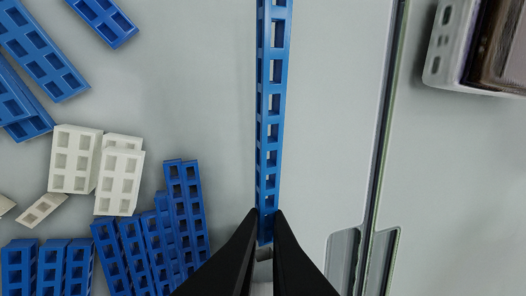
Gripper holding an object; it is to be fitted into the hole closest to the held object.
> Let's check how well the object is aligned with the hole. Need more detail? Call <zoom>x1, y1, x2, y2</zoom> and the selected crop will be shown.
<zoom>200, 146, 350, 296</zoom>
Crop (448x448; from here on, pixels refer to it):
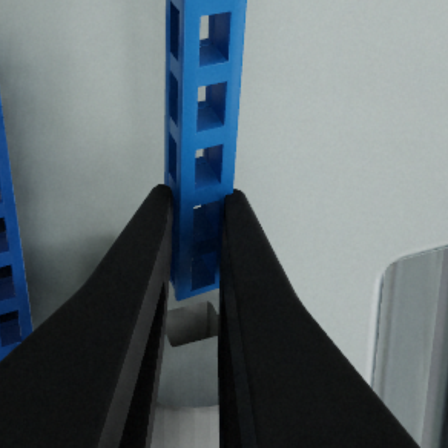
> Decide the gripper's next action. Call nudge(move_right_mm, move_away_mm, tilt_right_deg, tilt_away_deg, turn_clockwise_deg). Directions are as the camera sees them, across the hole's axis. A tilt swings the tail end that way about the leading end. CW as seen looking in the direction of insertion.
nudge(-0.3, 3.0, 0, 13, 2)
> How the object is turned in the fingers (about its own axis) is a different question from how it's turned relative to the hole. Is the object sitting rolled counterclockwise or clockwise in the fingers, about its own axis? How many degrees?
counterclockwise, 24.9°
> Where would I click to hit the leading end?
(194, 277)
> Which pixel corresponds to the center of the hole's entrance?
(191, 322)
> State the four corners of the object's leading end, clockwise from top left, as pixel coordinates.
(162, 268), (210, 254), (227, 286), (177, 303)
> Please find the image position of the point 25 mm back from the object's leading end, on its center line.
(198, 172)
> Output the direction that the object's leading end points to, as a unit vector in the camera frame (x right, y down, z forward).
[-0.02, 0.90, 0.44]
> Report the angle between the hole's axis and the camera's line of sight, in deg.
49.3°
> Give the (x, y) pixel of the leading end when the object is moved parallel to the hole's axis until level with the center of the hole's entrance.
(193, 334)
